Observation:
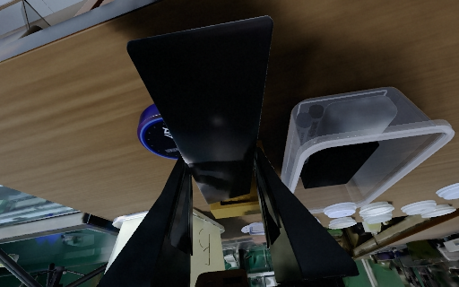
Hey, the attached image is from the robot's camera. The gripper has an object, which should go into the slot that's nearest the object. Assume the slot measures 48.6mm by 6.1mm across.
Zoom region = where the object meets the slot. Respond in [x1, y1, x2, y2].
[130, 30, 310, 210]
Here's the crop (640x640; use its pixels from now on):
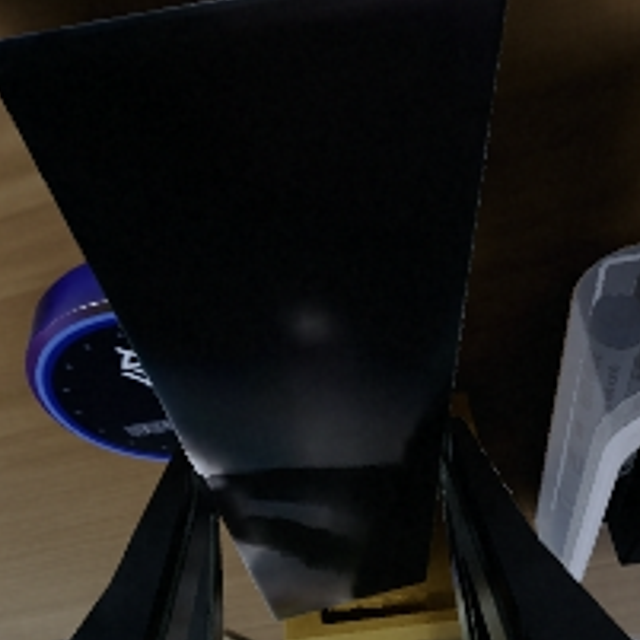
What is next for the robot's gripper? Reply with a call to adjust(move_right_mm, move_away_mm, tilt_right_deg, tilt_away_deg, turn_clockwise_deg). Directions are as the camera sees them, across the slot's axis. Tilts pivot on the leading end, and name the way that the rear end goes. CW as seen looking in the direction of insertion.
adjust(12.9, -5.2, -4, 5, 10)
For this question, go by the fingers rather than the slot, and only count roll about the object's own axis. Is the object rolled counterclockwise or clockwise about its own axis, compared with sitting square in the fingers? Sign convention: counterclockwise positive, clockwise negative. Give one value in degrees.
+10
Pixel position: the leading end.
(350, 595)
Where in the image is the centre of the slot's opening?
(398, 605)
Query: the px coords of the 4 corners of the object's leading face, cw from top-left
(271, 607), (422, 567), (427, 582), (275, 623)
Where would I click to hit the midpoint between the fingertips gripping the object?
(328, 458)
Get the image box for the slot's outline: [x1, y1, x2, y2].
[319, 586, 479, 625]
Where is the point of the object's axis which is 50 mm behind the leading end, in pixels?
(340, 534)
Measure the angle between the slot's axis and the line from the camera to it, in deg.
20°
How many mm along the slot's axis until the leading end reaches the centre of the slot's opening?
Hard to tell from this far: about 0 to 23 mm. A closer look would help.
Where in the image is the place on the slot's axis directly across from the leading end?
(395, 597)
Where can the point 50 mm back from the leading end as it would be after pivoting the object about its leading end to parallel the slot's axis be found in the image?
(321, 522)
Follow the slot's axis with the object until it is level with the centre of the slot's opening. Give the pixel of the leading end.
(353, 603)
